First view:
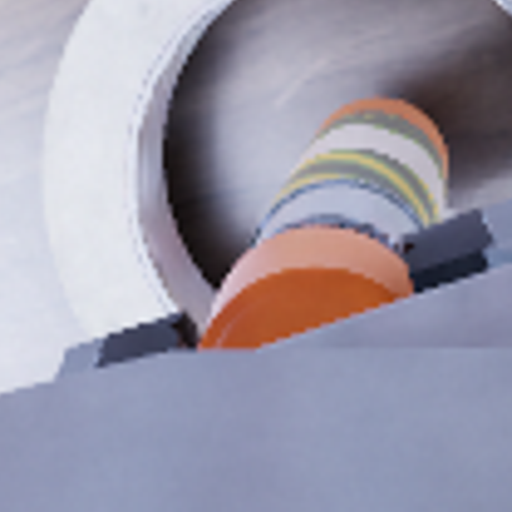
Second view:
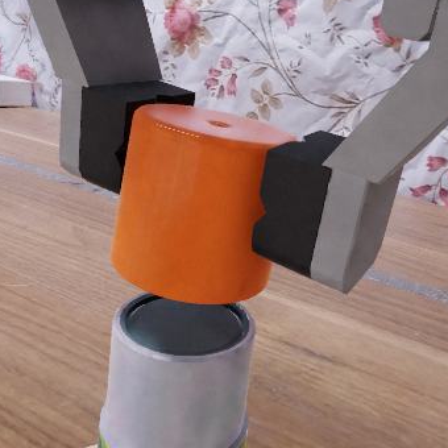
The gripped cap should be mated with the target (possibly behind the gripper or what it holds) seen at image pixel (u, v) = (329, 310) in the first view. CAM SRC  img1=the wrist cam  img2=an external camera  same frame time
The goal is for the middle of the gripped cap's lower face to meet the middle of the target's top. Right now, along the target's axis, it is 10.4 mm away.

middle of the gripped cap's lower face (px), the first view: (321, 335)
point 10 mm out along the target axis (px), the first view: (321, 333)
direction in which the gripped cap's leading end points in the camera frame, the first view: [0.03, -0.30, 0.95]
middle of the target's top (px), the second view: (186, 318)
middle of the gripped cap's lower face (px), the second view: (191, 262)
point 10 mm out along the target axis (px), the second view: (191, 264)
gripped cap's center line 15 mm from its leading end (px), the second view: (208, 178)
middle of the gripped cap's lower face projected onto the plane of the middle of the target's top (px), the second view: (185, 318)
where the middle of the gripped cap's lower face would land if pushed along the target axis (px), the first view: (329, 311)

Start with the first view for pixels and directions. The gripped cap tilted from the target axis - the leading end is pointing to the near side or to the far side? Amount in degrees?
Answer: 4° to the far side

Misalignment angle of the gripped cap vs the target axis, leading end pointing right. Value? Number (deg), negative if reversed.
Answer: -3

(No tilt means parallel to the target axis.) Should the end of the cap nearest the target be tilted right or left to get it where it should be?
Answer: right

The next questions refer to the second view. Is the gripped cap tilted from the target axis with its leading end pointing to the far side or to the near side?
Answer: far side

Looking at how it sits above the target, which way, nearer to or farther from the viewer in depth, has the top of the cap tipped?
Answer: Toward the viewer
